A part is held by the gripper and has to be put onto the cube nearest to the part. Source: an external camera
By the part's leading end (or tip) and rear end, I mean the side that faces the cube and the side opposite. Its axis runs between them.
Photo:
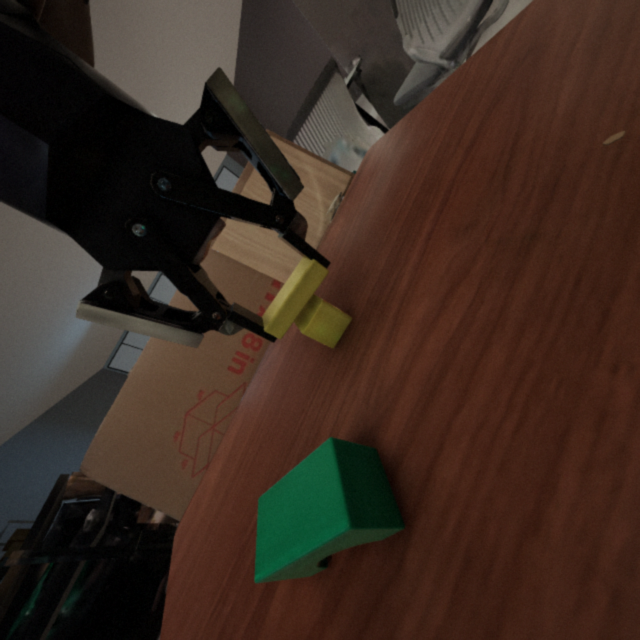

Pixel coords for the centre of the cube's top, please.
[306, 311]
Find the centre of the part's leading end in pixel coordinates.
[300, 301]
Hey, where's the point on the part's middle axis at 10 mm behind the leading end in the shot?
[290, 294]
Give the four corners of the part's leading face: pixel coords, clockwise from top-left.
[318, 266], [330, 271], [281, 340], [276, 325]
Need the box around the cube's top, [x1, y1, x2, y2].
[292, 291, 323, 334]
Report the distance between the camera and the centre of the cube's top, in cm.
16.8 cm
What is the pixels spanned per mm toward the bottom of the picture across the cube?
1.3
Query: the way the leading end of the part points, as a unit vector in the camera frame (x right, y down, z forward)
[0.75, 0.49, 0.44]
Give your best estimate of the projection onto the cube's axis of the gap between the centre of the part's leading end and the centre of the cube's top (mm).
7.2
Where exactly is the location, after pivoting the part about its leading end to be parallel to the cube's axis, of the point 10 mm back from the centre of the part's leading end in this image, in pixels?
[289, 295]
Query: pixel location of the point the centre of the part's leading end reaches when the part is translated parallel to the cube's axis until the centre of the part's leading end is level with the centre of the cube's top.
[308, 305]
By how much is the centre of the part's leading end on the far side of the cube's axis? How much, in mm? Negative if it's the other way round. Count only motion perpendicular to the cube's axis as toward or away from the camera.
2.6
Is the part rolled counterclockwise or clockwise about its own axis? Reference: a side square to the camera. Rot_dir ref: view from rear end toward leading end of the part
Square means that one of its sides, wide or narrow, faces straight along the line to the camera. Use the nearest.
clockwise
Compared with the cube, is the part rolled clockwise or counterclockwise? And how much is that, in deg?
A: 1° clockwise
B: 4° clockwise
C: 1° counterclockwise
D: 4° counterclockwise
B
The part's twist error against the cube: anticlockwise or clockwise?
The twist error is clockwise.
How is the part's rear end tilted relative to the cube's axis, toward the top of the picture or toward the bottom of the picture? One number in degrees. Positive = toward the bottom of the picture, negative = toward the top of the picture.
-4
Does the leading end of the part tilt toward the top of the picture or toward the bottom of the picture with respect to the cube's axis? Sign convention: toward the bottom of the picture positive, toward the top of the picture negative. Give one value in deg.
4
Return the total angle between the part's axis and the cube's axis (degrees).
4
